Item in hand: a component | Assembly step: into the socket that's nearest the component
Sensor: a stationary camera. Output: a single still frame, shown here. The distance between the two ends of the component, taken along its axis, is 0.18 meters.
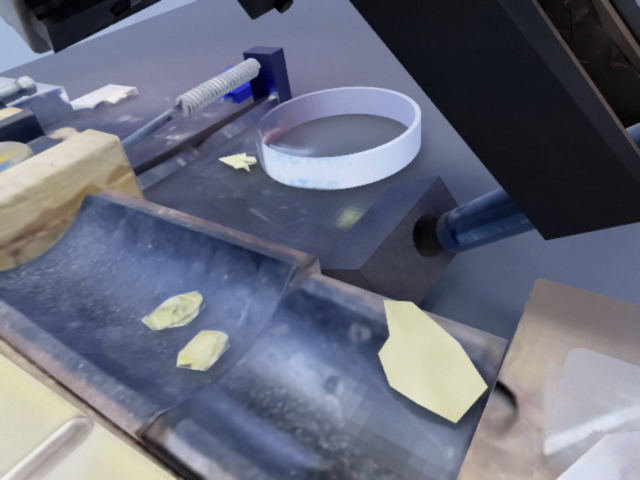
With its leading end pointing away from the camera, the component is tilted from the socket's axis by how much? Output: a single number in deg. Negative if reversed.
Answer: 11
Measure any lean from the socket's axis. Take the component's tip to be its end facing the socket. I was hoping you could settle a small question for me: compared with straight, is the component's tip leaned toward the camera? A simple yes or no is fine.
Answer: No
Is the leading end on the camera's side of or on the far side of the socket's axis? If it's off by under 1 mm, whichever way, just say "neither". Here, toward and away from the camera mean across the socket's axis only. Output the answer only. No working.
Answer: far side
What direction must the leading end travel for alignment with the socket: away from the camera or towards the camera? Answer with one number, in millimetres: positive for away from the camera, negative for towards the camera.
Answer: -7.0
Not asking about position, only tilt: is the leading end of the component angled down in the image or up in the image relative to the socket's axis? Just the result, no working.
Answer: down
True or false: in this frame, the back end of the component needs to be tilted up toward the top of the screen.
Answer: False
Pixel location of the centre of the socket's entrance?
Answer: (429, 236)
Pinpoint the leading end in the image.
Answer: (454, 232)
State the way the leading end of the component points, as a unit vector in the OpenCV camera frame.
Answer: [-0.32, 0.21, 0.92]
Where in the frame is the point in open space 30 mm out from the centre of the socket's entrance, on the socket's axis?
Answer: (507, 230)
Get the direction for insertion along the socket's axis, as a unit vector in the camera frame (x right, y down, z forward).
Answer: [-0.51, 0.05, 0.86]
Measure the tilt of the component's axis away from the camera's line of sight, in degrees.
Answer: 38
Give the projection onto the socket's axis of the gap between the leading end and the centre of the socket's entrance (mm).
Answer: 4.3
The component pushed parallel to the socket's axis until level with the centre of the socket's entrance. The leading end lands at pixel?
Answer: (444, 233)
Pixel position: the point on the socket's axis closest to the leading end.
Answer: (438, 235)
